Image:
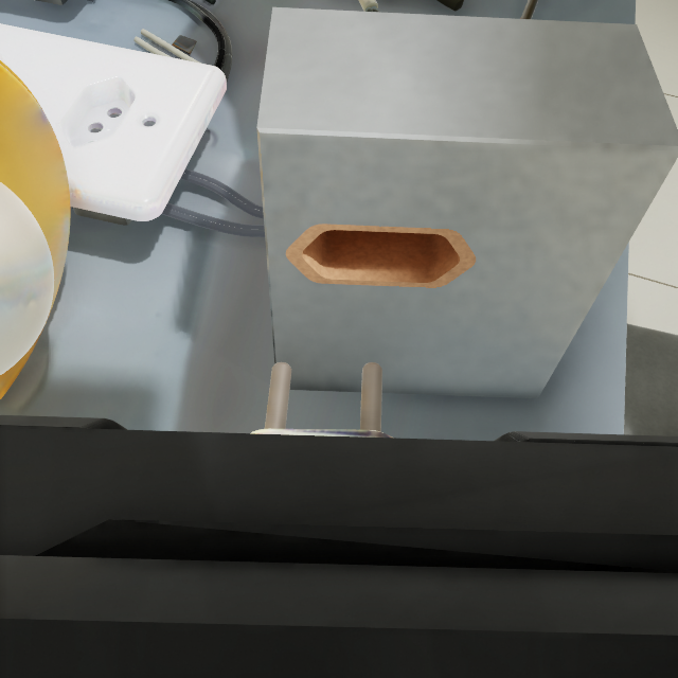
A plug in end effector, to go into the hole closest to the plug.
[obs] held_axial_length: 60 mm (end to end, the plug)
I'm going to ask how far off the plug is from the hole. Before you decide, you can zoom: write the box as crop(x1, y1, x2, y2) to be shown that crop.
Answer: crop(160, 110, 550, 500)
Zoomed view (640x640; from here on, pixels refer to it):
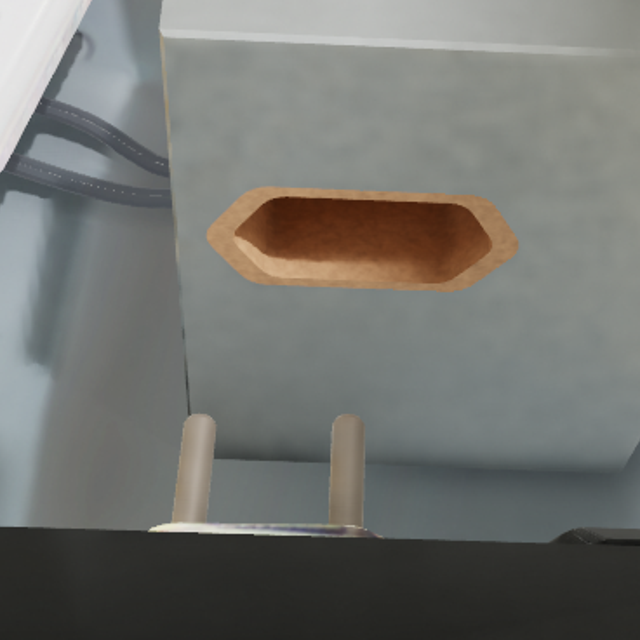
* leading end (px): (274, 417)
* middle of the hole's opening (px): (362, 242)
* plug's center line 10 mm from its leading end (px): (269, 484)
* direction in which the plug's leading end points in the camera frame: [0.05, -0.83, 0.55]

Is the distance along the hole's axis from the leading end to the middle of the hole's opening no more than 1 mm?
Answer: no
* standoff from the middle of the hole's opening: 31.2 mm
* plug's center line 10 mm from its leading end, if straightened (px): (272, 484)
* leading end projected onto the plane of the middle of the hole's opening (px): (280, 238)

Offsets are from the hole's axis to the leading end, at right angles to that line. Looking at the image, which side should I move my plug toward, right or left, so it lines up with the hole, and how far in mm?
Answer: Right, 12.2 mm

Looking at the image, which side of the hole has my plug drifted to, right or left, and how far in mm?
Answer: Left, 12.2 mm

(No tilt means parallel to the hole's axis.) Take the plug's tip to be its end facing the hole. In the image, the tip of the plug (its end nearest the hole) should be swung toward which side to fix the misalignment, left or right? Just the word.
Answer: left

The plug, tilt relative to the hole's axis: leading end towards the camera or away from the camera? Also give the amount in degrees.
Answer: 0 deg

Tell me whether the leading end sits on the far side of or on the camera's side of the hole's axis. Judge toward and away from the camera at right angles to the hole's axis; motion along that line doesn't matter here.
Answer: camera's side

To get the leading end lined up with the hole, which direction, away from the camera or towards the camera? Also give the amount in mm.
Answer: 0.7 mm away
